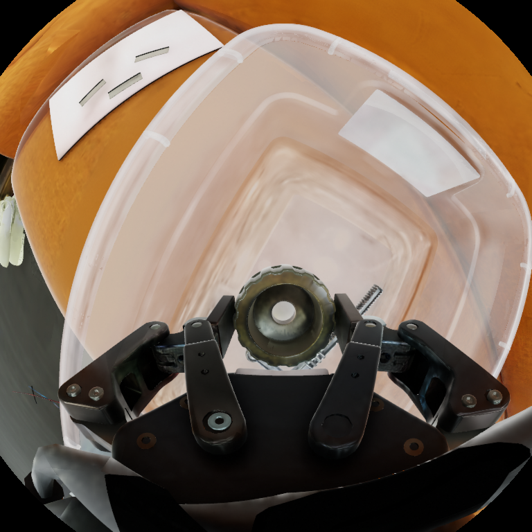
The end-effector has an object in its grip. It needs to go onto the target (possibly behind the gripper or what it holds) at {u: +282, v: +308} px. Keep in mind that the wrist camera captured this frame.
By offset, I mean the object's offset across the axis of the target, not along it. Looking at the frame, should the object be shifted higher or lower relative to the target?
Lower
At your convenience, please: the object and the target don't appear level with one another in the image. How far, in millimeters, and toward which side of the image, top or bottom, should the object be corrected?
Toward the bottom, 5 mm
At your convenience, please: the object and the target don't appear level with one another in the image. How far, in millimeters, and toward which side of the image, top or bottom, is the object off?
Toward the top, 5 mm
